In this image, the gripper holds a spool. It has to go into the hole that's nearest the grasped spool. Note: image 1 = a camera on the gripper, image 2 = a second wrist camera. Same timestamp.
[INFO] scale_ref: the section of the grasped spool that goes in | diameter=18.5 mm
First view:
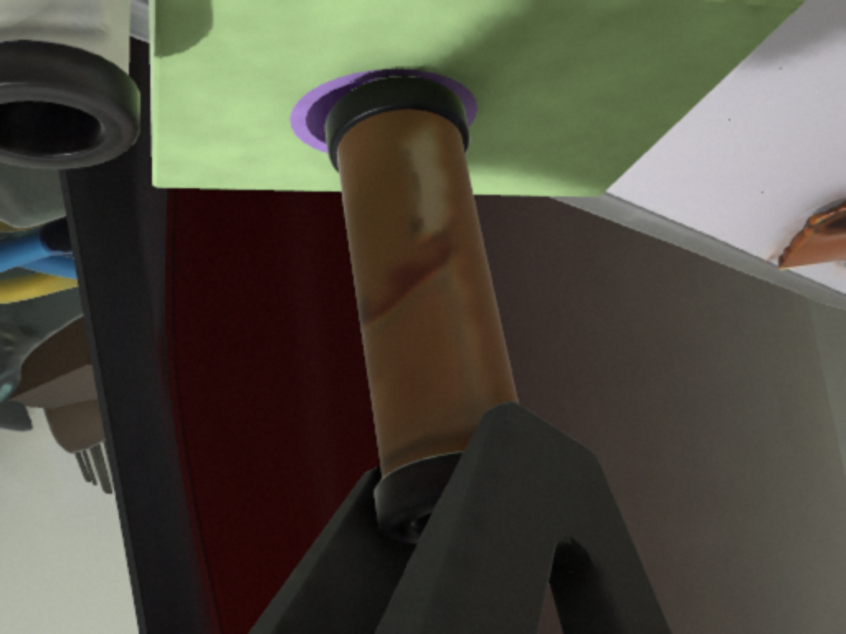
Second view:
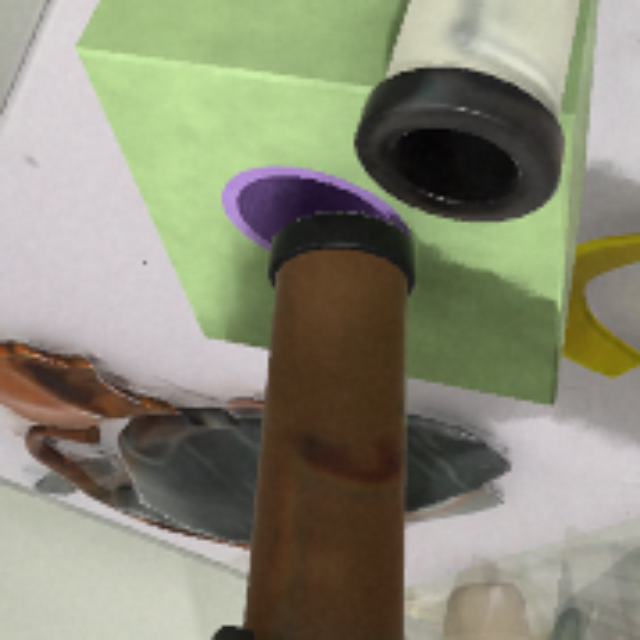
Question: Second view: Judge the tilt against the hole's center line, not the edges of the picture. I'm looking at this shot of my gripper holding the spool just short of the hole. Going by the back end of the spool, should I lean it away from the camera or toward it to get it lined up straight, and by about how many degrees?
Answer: Away from the camera, 4°
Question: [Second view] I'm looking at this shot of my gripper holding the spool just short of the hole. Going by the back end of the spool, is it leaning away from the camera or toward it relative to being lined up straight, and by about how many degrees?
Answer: Toward the camera, 4°
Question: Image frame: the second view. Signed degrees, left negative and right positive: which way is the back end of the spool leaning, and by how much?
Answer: +11°
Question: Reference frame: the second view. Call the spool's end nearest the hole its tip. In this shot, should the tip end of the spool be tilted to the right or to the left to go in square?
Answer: It should be tilted to the right.
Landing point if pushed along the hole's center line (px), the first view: (393, 101)
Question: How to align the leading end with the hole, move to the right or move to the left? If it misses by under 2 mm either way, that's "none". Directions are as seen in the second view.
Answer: Left
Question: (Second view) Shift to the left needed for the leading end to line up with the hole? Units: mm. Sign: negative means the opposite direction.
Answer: 4.4
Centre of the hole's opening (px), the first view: (384, 118)
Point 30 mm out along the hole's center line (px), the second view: (246, 451)
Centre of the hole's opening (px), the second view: (315, 222)
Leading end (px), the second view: (343, 248)
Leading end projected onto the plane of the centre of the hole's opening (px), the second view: (349, 229)
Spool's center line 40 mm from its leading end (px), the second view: (324, 591)
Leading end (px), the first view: (395, 121)
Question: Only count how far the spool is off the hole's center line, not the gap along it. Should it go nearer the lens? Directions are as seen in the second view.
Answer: No
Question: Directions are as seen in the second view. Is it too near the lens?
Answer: Yes
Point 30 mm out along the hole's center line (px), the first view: (403, 329)
